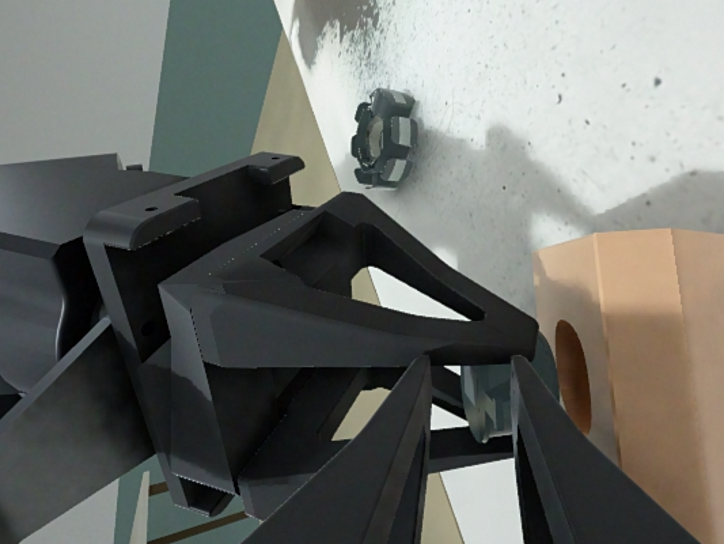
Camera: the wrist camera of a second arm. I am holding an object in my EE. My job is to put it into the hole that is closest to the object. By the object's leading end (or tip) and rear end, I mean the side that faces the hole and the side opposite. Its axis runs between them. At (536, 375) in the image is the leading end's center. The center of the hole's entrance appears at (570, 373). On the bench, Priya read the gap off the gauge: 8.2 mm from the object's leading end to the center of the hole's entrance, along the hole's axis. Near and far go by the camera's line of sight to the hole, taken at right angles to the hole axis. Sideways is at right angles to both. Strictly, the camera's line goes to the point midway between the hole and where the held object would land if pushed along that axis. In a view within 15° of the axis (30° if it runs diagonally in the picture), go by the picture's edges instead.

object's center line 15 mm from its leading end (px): (488, 381)
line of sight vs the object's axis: 70.6°
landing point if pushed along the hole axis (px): (564, 373)
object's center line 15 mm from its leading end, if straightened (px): (486, 379)

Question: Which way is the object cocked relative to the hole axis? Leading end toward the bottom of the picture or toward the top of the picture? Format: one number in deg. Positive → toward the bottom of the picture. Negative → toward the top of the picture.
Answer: -1.4

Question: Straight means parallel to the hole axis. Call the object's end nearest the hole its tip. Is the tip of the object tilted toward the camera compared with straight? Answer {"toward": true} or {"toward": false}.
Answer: {"toward": false}

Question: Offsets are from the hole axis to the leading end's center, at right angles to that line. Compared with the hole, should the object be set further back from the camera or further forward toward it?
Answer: Further forward
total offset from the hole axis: 8.1 mm
